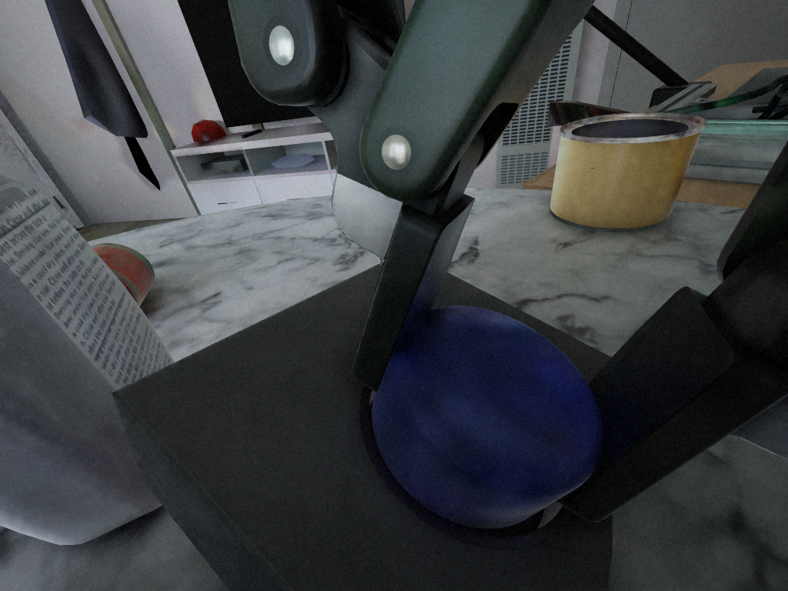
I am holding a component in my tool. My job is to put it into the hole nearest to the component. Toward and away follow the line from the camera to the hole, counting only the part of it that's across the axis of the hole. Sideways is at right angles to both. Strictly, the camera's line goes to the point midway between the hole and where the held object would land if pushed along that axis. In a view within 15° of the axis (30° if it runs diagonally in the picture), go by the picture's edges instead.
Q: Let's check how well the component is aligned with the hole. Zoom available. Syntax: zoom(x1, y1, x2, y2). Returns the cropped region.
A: zoom(180, 131, 640, 591)
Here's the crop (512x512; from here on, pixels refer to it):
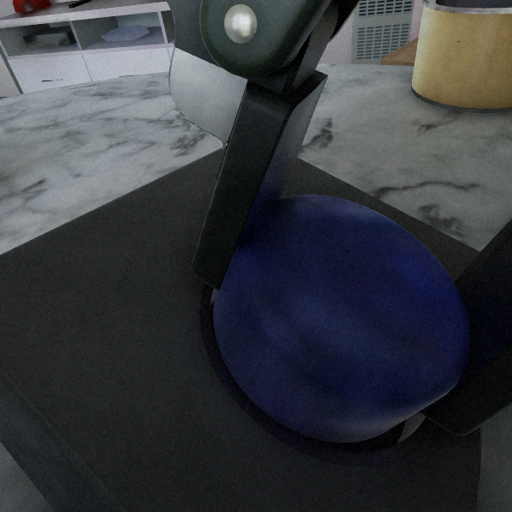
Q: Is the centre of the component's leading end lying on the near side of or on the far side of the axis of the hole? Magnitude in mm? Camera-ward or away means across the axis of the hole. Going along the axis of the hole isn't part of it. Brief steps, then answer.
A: Leading end at (315, 322), hole at (321, 321)
Gap along the axis ≈ 3.0 mm
Pushed straight in, it lands at (310, 332)
Its miss has a component of 15.1 px to the near side
Scale that way ≈ 3.93 px/mm
Offset = 15.1 / 3.93 = 3.8 mm
Final answer: 3.8 mm to the near side
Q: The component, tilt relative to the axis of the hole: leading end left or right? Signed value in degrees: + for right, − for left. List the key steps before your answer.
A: Leading end at (315, 322)
10 mm back along its center line: (337, 290)
If it were straight, that would be at (335, 287)
The difference has a component of 2.8 px right
At about 6.32 px/mm, that's 2.8 / 6.32 = 0.4 mm
Its rear end leans asin(0.4 / 10) = 2° that way, so its leading end points left
Final answer: -2
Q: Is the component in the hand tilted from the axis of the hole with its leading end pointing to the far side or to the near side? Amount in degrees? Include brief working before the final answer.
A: If it were straight, the component would be seen about 43° from end-on
It's seen about 40° from end-on
Its rear end leans 43 - 40 = 3° to the near side, so its leading end points to the far side
Final answer: 3° to the far side
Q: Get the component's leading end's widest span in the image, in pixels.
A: 228
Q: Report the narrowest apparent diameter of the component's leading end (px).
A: 170
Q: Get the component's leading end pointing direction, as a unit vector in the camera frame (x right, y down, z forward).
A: [-0.24, 0.76, 0.60]
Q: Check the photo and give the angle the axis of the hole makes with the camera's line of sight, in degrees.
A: 43
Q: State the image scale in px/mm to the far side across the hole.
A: 3.8
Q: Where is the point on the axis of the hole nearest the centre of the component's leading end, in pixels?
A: (326, 312)
